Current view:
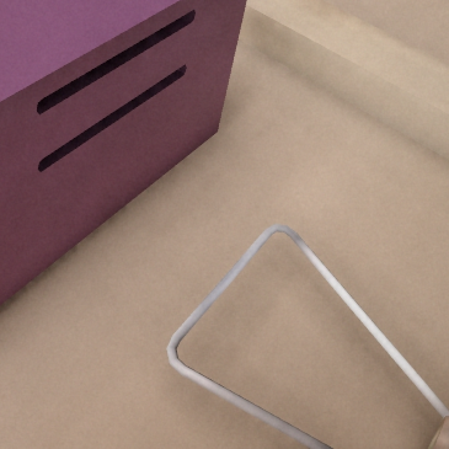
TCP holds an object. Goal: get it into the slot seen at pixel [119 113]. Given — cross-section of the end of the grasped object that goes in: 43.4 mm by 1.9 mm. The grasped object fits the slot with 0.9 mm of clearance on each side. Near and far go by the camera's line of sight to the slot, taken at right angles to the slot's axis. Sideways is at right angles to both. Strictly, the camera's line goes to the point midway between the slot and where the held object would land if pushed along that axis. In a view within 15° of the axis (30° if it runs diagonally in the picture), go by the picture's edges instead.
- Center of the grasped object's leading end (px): (221, 278)
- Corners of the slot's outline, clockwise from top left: (37, 162), (187, 62), (185, 74), (37, 174)
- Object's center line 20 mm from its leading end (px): (300, 339)
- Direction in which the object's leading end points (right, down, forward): [-0.77, -0.48, 0.41]
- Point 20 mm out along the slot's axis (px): (188, 165)
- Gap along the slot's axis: 34.5 mm
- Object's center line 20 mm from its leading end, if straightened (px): (299, 341)
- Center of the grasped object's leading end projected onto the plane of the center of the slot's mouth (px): (109, 186)
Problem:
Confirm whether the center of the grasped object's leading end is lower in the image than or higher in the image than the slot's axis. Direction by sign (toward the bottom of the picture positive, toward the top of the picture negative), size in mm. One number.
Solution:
14.2
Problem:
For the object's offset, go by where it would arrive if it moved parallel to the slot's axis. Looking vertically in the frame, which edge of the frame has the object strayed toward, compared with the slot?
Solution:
The bottom edge
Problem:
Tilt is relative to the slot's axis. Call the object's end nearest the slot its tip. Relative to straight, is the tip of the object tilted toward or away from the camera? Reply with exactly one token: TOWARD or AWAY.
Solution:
TOWARD
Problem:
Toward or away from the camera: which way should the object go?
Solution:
Toward the camera
